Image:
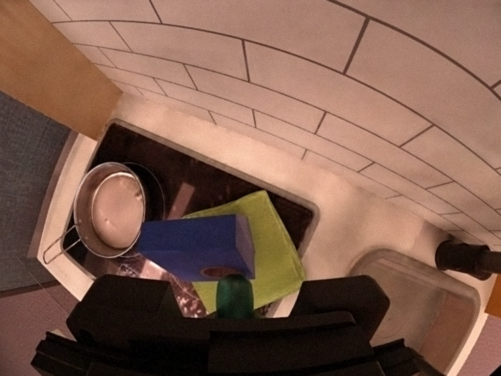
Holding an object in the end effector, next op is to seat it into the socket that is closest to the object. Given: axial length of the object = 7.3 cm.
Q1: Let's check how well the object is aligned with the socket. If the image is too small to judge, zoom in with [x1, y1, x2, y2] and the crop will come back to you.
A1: [180, 250, 280, 350]
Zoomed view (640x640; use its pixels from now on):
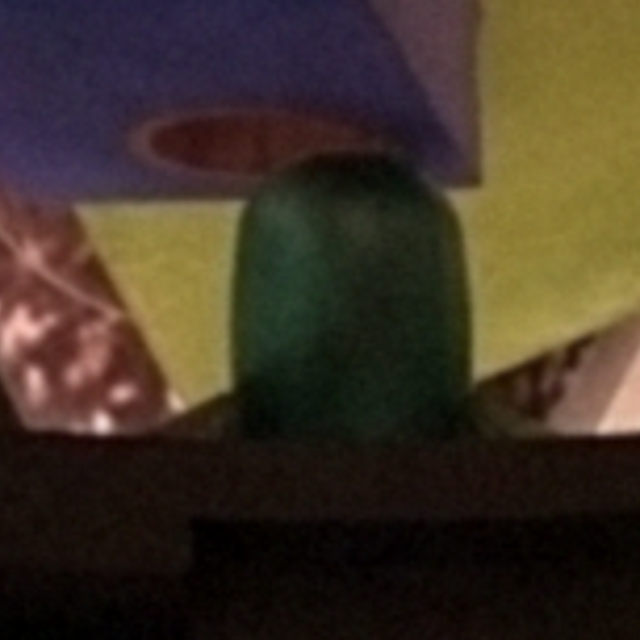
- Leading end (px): x=347, y=150
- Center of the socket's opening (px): x=264, y=148
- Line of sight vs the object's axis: 74.4 degrees
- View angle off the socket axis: 74.9 degrees
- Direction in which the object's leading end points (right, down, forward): [-0.02, -0.81, 0.59]
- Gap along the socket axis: 0.9 mm
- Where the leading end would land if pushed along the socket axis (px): x=347, y=142
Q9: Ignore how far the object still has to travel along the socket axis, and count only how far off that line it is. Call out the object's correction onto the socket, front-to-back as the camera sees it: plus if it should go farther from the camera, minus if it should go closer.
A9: +2.9 mm
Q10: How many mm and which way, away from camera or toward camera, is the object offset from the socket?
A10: 2.9 mm toward the camera.
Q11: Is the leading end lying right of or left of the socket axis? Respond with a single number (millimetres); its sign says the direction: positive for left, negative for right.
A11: -9.5
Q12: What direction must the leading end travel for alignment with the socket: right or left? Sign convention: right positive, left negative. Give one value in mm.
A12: -9.5
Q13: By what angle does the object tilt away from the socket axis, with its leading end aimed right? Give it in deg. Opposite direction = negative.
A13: 0.7
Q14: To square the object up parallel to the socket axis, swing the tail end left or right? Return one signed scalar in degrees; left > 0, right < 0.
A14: -0.7
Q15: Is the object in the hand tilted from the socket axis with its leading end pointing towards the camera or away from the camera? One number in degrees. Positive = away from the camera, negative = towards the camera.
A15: 0.6
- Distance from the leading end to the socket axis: 10.0 mm
